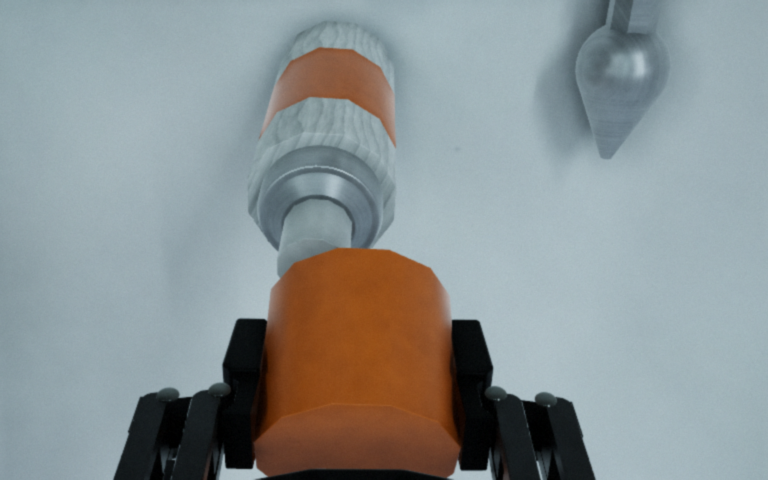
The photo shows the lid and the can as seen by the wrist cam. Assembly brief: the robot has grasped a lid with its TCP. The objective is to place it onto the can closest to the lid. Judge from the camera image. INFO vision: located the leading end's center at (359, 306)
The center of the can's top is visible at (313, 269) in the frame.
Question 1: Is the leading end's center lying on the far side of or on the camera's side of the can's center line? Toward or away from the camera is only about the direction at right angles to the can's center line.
far side
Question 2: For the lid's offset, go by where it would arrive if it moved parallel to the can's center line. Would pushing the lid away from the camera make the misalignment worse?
Yes
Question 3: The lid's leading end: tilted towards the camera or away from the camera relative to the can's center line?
towards
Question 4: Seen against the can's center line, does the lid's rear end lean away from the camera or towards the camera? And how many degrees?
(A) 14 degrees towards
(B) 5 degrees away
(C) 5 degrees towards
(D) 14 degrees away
D
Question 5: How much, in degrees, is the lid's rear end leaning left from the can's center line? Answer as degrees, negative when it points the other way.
-2
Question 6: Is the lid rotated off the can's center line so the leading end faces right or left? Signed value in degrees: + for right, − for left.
-2
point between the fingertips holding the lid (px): (358, 359)
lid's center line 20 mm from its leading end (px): (358, 377)
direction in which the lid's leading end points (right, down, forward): [0.00, -0.74, 0.68]
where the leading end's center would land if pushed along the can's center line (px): (361, 276)
